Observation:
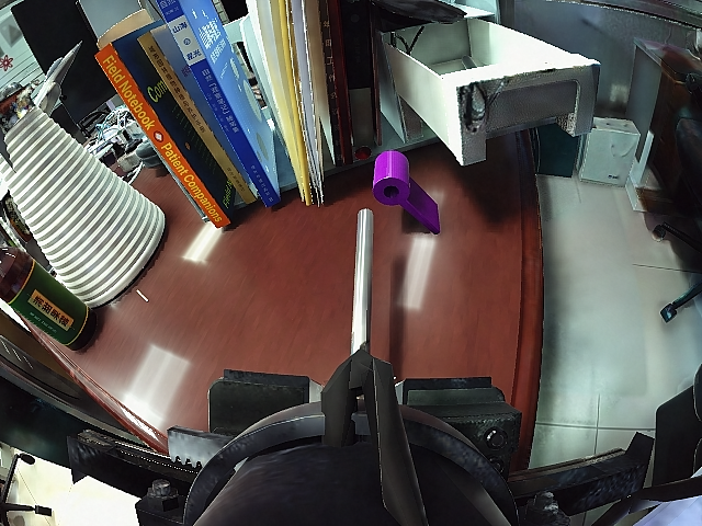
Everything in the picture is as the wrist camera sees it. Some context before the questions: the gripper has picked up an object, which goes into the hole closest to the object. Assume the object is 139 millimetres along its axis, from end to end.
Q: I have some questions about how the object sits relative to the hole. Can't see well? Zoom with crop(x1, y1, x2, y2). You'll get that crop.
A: crop(310, 160, 420, 270)
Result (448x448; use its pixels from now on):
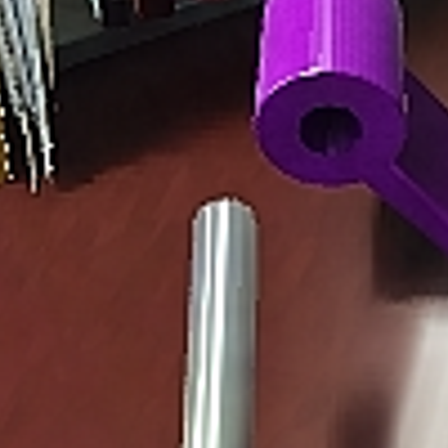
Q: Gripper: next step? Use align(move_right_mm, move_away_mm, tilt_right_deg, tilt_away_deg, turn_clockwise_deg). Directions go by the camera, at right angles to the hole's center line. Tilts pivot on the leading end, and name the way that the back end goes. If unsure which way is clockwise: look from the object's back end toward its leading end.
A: align(16.3, 0.4, -3, -6, 0)
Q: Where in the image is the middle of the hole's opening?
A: [330, 131]
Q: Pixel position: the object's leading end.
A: [225, 211]
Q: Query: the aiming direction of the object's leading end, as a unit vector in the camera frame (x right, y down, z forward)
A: [0.05, -0.85, 0.53]
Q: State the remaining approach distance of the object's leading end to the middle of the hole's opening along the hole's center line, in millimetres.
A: 22.6 mm
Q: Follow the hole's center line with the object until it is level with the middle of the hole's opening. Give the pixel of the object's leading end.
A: [235, 122]
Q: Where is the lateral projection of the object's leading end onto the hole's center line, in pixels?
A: [327, 221]
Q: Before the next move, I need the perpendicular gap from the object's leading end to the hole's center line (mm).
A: 16.3
